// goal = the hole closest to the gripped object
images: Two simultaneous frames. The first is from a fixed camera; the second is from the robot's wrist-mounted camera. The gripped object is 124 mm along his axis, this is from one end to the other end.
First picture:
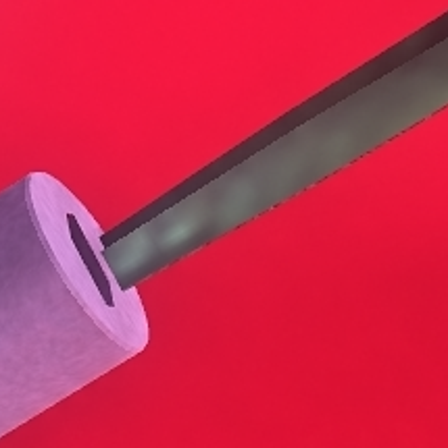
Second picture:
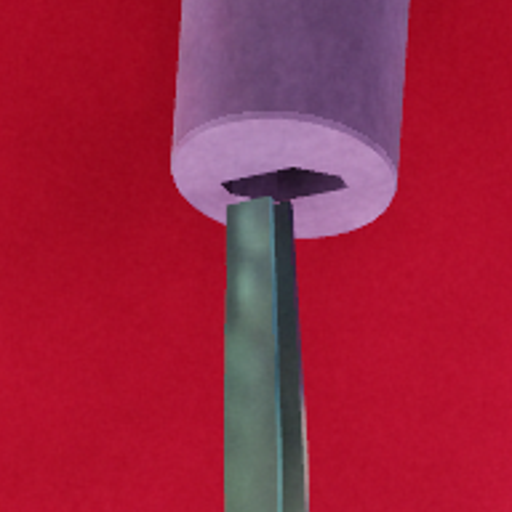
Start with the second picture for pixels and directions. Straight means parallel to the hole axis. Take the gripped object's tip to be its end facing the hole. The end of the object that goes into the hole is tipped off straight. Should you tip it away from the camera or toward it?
away
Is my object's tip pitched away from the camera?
No.
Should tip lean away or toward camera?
away
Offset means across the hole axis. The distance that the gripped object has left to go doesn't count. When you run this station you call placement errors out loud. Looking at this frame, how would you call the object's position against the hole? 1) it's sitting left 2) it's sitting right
1
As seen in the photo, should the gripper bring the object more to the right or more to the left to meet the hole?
It should bring it more to the right.
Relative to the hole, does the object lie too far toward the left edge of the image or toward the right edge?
It lies too far toward the left edge.
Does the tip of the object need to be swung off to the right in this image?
Yes.
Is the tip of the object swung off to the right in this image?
No.
